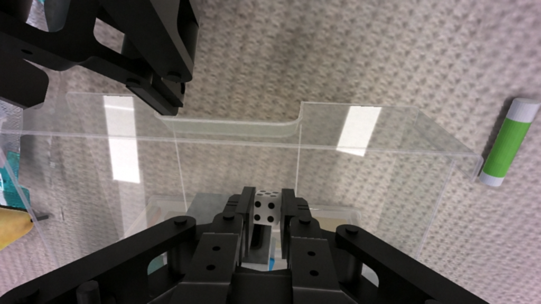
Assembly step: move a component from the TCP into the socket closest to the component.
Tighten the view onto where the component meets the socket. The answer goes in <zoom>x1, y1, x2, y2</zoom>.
<zoom>170, 120, 330, 280</zoom>
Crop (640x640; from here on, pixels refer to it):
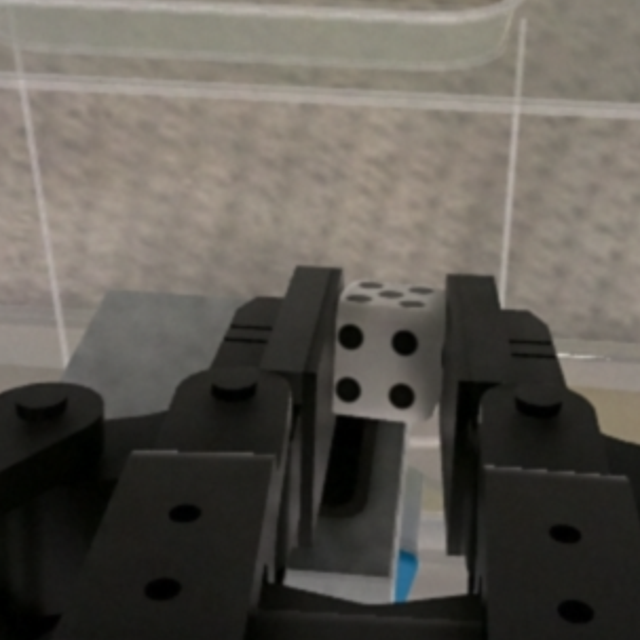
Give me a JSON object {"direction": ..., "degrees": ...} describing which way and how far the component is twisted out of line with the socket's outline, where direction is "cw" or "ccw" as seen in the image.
{"direction": "cw", "degrees": 7}
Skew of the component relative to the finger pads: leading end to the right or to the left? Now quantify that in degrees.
0°
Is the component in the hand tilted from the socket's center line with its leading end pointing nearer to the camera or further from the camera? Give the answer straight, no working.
Nearer
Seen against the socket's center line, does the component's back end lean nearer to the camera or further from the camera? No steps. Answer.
Further
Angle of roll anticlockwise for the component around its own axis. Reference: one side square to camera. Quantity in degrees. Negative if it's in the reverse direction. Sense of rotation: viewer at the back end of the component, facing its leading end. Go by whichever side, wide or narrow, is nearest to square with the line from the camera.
-11
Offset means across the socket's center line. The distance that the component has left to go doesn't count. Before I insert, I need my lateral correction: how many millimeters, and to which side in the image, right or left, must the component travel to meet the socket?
13.7 mm, left
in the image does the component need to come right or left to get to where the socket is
left
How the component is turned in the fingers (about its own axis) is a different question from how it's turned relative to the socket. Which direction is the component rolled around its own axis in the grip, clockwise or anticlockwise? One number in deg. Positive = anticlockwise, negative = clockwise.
-10
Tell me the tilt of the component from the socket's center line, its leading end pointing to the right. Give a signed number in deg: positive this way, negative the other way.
-2
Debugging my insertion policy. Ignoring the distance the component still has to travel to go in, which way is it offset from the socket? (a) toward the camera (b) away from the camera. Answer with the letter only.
b
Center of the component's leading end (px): (385, 402)
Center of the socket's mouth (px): (288, 446)
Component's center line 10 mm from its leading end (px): (388, 334)
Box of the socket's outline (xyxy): [199, 391, 368, 508]
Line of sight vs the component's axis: 69°
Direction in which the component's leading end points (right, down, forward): [-0.05, 0.99, 0.12]
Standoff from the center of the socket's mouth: 0.0057 m
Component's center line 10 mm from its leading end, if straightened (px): (386, 347)
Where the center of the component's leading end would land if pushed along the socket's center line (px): (384, 432)
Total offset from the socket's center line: 0.0139 m
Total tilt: 21°
